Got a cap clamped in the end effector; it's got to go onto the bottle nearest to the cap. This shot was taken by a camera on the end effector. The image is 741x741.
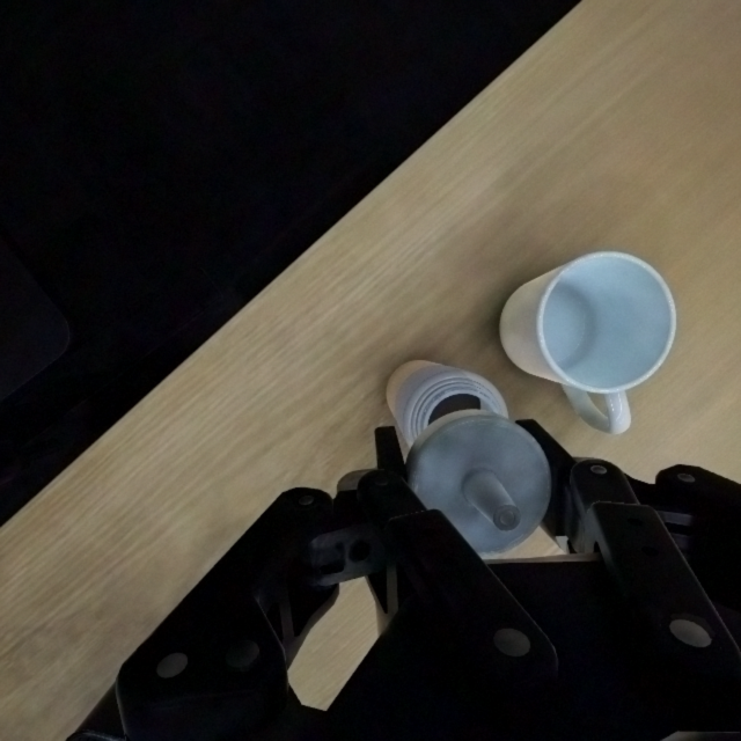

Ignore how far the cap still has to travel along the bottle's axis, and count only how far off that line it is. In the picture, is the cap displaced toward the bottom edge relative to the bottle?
Yes

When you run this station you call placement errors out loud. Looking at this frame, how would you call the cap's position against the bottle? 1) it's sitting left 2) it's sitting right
1

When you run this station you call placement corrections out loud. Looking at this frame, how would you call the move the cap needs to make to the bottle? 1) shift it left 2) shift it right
2

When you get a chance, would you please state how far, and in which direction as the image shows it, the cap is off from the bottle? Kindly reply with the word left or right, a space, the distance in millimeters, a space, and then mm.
left 11.6 mm
